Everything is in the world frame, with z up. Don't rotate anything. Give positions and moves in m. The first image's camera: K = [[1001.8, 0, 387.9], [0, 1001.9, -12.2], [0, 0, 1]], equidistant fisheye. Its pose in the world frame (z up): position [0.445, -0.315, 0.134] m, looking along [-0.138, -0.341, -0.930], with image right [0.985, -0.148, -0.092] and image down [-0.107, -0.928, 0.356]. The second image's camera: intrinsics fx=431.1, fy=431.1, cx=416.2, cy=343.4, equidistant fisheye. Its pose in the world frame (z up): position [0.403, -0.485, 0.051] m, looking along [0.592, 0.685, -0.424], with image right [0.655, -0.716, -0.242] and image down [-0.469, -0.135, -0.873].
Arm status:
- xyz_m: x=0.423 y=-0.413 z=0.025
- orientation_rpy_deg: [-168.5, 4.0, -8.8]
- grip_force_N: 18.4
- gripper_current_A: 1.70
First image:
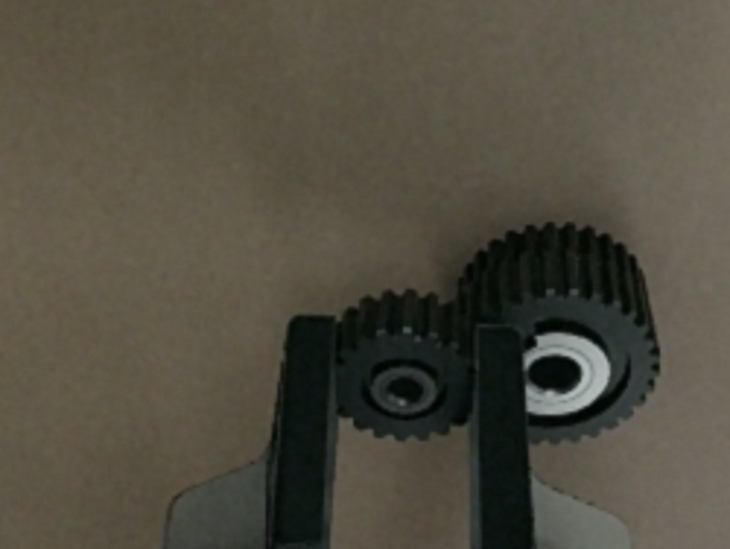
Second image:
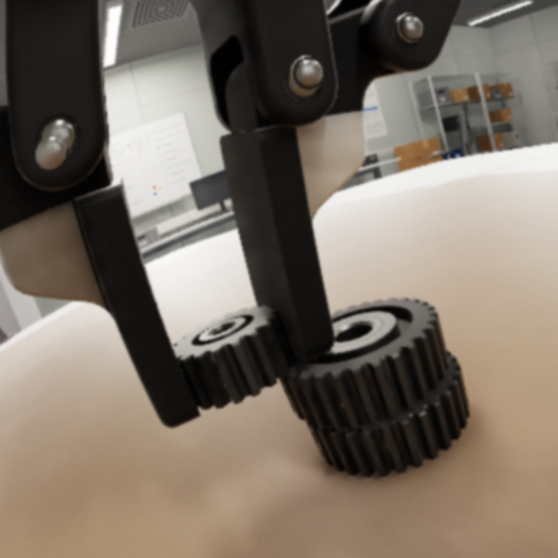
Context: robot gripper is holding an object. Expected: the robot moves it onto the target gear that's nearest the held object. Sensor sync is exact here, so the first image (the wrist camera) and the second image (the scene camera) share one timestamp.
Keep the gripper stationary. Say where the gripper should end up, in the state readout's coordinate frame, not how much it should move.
x=0.423 y=-0.413 z=0.025

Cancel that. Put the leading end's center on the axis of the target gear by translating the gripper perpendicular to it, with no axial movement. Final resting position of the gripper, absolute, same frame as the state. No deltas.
x=0.444 y=-0.422 z=0.025
